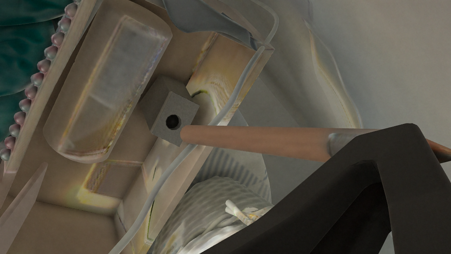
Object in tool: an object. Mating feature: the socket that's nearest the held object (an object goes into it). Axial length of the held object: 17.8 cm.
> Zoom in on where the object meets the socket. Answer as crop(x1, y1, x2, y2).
crop(140, 70, 240, 170)
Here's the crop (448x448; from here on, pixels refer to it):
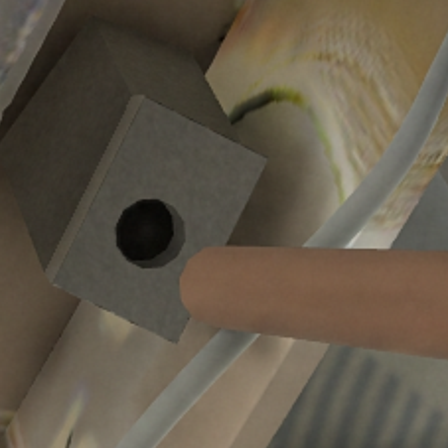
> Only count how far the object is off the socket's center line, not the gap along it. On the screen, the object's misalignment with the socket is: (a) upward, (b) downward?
(b) downward
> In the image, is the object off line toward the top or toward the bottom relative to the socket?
Toward the bottom
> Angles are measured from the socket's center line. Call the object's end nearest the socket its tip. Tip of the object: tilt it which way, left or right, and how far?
10° to the right
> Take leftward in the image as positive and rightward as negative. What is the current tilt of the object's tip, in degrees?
10°
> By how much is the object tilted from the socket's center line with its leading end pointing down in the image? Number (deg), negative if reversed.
3
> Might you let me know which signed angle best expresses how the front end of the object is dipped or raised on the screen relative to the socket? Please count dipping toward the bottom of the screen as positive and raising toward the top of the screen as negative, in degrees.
+3°
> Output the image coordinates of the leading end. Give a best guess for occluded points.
(218, 286)
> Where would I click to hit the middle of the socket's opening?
(150, 233)
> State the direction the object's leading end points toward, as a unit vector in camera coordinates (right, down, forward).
[-0.36, -0.01, 0.93]
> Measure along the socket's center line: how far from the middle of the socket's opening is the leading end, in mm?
Unclear from nearly end-on: about 67 to 102 mm. A side view would help.
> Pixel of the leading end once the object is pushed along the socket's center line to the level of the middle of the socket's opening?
(153, 244)
